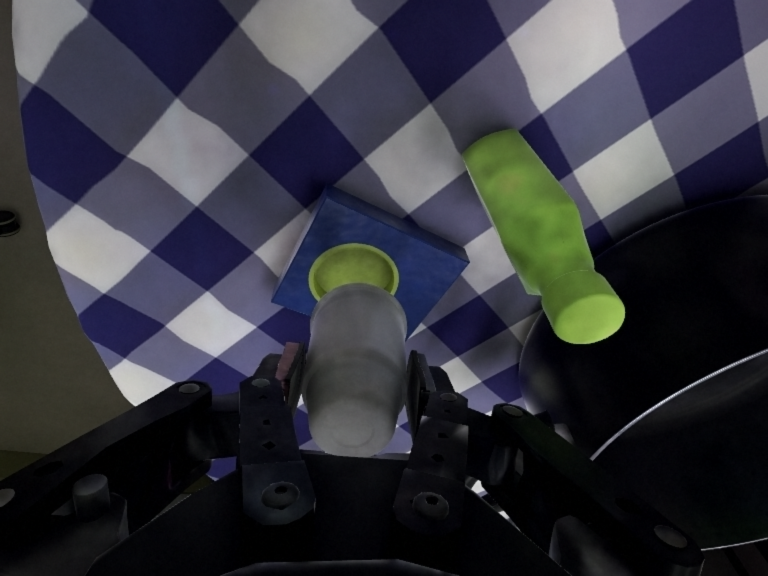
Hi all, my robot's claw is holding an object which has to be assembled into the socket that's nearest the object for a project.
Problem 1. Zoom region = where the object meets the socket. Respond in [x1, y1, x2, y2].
[210, 110, 650, 550]
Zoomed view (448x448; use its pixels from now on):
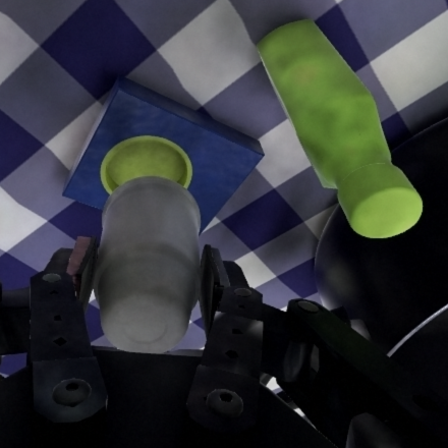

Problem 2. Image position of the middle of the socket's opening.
(146, 174)

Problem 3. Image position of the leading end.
(151, 220)

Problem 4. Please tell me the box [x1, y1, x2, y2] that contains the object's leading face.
[102, 175, 200, 261]

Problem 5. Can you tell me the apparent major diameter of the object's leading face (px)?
98 px

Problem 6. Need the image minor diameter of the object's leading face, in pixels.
85 px

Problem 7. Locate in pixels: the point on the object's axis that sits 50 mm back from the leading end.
(147, 287)

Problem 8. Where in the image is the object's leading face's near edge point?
(150, 175)

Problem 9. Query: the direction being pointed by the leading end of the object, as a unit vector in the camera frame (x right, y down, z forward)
[-0.02, -0.40, 0.91]

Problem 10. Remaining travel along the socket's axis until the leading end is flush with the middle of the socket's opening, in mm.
53 mm

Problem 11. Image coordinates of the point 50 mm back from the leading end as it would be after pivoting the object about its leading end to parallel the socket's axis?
(155, 311)

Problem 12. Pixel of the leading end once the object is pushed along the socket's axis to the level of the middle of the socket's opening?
(149, 155)

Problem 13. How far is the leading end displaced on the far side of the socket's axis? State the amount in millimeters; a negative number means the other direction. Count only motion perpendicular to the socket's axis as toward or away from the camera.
-13

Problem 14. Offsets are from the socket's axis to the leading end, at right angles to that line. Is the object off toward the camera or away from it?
toward

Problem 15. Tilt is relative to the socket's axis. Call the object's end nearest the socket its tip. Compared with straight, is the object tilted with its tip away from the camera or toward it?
It's tilted with its tip away from the camera.
